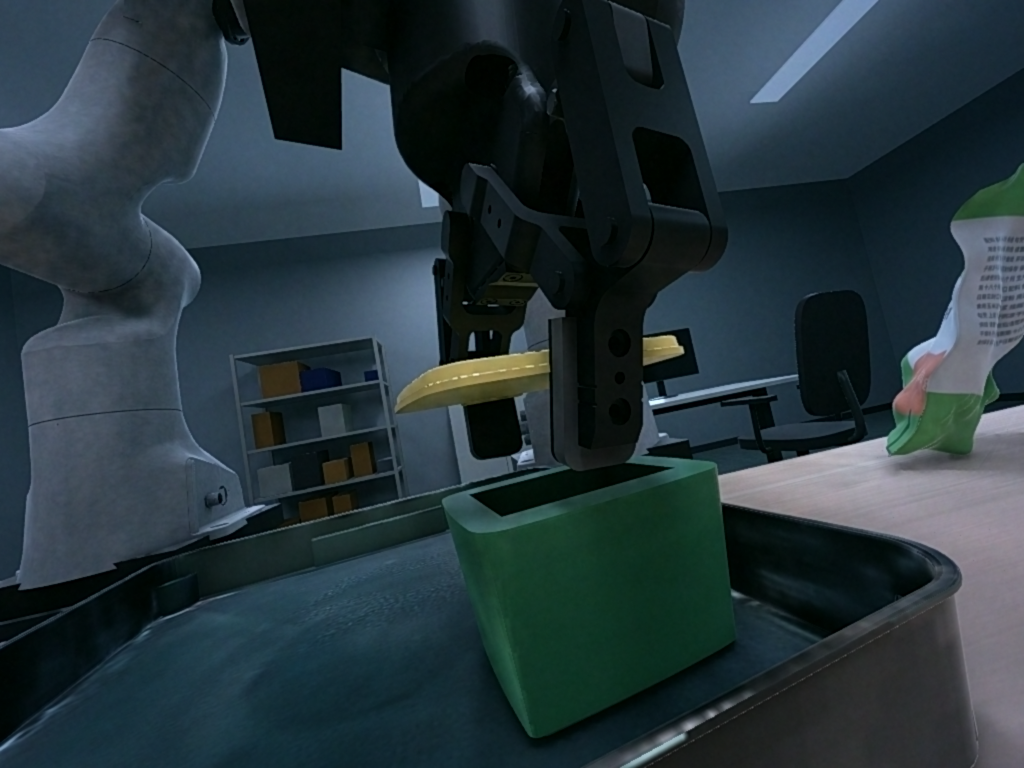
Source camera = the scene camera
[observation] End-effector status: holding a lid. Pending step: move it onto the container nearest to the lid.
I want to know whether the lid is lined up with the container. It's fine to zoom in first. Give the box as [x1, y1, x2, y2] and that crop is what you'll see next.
[360, 160, 870, 670]
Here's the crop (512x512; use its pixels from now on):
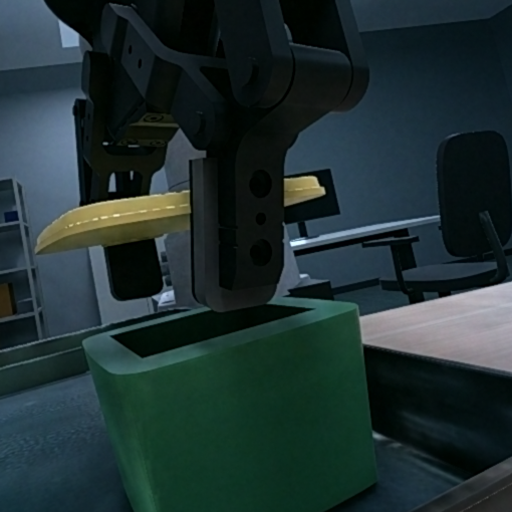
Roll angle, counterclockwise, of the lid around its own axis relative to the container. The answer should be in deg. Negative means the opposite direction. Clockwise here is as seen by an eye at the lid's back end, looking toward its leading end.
+8
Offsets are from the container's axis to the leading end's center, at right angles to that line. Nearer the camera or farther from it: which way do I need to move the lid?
Farther from it.
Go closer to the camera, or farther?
Farther.
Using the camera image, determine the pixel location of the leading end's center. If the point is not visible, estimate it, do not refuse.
(170, 230)
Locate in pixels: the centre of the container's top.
(206, 323)
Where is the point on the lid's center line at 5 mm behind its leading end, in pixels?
(167, 216)
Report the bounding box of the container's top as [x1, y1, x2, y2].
[76, 294, 380, 383]
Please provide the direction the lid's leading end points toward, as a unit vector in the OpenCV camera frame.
[0.19, 0.98, -0.08]
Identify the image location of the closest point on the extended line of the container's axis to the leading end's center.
(187, 227)
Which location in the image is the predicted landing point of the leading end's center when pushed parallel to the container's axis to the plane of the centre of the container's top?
(189, 328)
